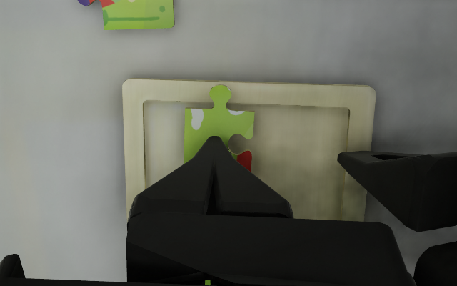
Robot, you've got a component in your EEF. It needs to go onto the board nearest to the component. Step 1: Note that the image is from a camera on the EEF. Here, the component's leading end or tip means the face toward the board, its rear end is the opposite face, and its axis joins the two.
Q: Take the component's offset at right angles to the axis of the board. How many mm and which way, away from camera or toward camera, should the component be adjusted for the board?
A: 25.8 mm away from the camera.
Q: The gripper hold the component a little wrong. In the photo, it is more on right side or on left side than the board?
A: Left side
